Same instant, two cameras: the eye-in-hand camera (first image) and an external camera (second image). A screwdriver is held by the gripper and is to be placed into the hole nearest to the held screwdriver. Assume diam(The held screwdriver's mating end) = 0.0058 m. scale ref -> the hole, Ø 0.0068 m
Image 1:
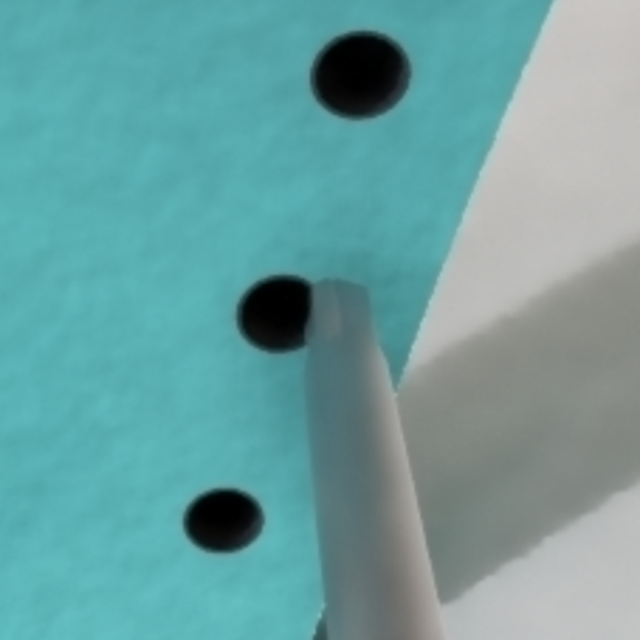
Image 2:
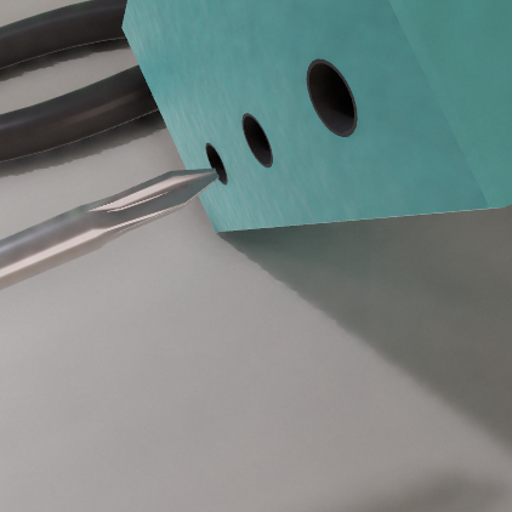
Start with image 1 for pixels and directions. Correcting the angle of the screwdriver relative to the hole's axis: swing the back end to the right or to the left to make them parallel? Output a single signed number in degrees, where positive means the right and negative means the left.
0

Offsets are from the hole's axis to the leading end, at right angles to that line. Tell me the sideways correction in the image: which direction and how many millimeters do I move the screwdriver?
Left, 4.3 mm

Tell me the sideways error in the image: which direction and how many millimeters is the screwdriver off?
Right, 4.3 mm

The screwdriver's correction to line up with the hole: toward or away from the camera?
Away

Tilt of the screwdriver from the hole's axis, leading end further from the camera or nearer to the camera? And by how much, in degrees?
Further, 1 degree

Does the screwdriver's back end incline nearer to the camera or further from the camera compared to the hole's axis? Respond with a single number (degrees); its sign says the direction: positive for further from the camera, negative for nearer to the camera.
-1
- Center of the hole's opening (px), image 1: (281, 314)
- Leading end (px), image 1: (332, 284)
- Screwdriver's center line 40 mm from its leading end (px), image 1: (375, 581)
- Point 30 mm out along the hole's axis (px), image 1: (295, 507)
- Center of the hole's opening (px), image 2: (256, 140)
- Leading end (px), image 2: (216, 173)
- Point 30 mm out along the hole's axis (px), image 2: (42, 234)
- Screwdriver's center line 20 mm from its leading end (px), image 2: (59, 239)
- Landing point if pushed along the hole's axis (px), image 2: (282, 145)
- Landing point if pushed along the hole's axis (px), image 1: (326, 246)

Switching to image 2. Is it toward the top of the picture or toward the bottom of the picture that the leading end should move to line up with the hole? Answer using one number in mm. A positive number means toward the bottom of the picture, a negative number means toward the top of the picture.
-1.7

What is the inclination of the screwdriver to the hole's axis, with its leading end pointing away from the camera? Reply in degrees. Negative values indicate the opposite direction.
+1
